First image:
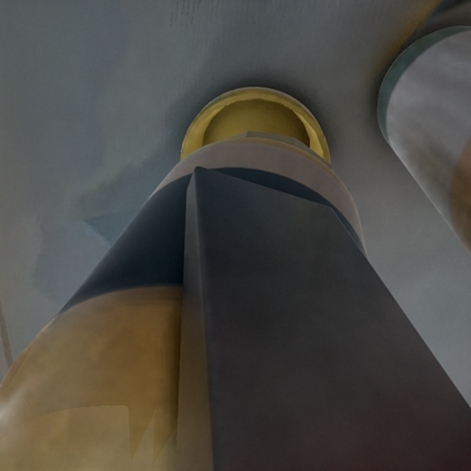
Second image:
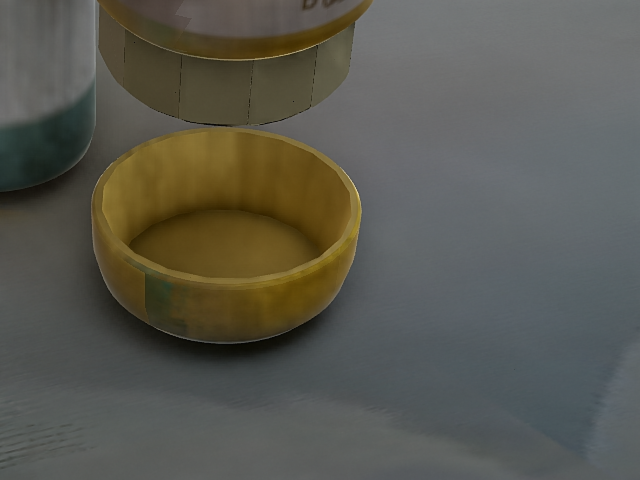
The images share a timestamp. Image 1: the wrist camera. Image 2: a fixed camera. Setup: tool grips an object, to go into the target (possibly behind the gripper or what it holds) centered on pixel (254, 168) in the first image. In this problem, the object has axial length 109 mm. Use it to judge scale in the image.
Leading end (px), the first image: [261, 210]
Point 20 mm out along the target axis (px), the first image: [252, 188]
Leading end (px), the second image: [226, 51]
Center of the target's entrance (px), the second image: [227, 201]
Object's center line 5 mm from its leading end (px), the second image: [227, 32]
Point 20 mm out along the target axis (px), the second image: [230, 128]
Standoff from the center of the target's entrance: 37.7 mm
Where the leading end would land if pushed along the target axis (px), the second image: [220, 193]
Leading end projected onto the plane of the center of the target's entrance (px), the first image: [262, 169]
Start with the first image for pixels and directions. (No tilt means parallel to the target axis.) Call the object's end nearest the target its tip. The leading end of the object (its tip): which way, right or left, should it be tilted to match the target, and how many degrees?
Left, 5°
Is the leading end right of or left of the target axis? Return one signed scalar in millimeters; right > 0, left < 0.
+3.6
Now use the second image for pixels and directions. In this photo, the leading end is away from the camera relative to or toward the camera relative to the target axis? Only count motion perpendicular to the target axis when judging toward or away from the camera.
Away
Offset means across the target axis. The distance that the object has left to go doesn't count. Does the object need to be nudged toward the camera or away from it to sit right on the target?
Toward it
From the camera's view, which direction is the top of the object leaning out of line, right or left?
Right
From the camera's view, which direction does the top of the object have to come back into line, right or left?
Left
